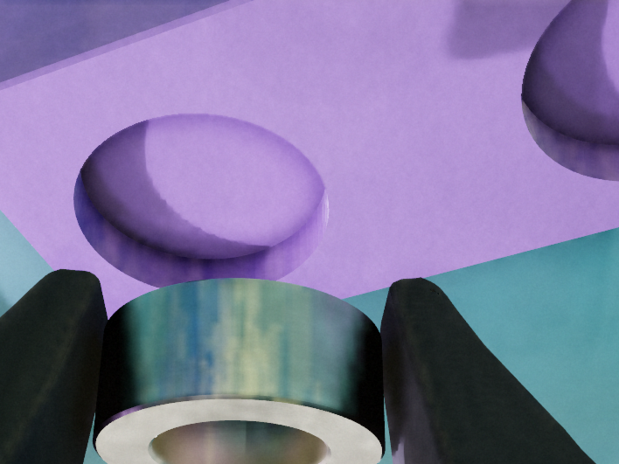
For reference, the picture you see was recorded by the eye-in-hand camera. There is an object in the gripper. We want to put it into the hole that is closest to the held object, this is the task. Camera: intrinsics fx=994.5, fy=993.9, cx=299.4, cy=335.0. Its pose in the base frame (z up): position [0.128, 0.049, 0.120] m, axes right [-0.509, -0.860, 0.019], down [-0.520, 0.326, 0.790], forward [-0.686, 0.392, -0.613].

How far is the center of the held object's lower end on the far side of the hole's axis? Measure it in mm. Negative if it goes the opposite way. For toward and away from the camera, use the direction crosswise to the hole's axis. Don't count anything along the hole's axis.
-12.2
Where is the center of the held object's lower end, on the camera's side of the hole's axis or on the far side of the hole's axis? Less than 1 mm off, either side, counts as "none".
camera's side
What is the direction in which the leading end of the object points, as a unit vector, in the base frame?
[0.16, -0.12, -0.98]
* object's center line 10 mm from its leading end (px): [240, 448]
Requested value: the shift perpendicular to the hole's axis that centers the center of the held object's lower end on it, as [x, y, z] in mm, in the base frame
[-7.1, 11.0, 0.0]
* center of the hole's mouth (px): [202, 213]
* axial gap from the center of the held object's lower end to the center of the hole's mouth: 28.5 mm
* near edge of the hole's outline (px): [204, 113]
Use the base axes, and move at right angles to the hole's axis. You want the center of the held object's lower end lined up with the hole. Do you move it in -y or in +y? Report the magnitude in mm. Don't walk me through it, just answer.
+y, 11.0 mm
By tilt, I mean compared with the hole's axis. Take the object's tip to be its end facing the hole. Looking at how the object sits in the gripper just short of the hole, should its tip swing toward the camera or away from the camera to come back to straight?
Its tip should swing 11.6° away from the camera.
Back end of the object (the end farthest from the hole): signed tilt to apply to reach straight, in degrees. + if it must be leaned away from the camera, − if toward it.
-11.6°
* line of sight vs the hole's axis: 45.3°
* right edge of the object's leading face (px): [380, 350]
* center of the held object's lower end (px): [243, 344]
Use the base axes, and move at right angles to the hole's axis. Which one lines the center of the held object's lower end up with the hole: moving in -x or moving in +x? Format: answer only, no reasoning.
-x
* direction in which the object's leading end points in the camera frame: [0.01, -0.90, 0.44]
